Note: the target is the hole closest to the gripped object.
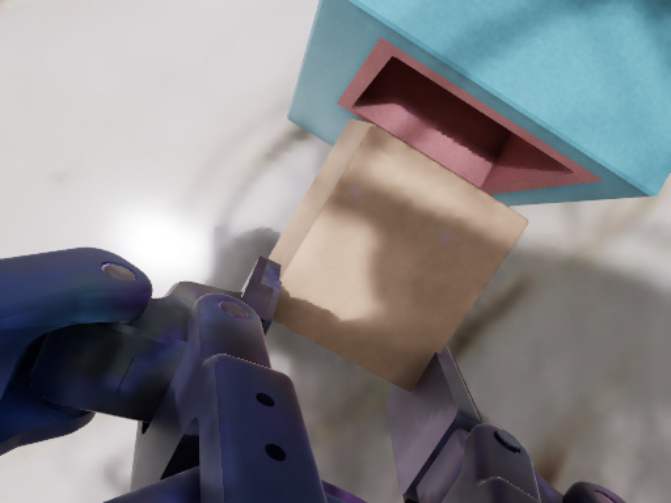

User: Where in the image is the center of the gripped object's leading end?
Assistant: [429, 162]
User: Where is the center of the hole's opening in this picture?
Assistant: [445, 135]
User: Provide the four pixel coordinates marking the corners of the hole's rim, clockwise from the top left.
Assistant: [392, 55], [575, 172], [480, 188], [350, 107]
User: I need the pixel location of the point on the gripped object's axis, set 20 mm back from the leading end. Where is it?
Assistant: [387, 228]
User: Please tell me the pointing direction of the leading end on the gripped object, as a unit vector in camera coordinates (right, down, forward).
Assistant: [0.51, -0.84, -0.18]
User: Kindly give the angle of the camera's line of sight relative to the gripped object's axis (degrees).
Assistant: 88 deg
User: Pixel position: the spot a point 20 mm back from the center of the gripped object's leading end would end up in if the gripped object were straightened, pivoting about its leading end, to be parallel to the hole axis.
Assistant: [390, 230]
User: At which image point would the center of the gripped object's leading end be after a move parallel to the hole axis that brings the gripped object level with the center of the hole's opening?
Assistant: [438, 145]
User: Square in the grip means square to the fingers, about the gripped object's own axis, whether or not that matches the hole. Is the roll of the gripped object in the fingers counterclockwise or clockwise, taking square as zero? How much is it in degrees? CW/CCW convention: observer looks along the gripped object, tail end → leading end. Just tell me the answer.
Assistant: clockwise, 3 deg
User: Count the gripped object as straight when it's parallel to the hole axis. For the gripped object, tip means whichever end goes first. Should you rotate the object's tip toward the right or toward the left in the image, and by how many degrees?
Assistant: Toward the left, 2°
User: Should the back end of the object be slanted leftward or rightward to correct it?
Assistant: It should be slanted rightward.
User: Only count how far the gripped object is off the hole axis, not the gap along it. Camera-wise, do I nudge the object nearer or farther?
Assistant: nearer
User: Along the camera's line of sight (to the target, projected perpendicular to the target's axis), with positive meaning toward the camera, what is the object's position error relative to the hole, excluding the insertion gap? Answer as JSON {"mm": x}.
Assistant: {"mm": -11}
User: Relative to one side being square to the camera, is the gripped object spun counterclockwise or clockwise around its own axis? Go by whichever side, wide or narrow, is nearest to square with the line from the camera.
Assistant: clockwise
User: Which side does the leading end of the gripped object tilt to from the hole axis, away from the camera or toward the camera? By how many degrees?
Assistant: toward, 12 deg
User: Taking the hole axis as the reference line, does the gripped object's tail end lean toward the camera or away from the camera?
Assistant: away
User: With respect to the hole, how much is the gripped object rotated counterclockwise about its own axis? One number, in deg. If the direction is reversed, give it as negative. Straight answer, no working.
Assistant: -3
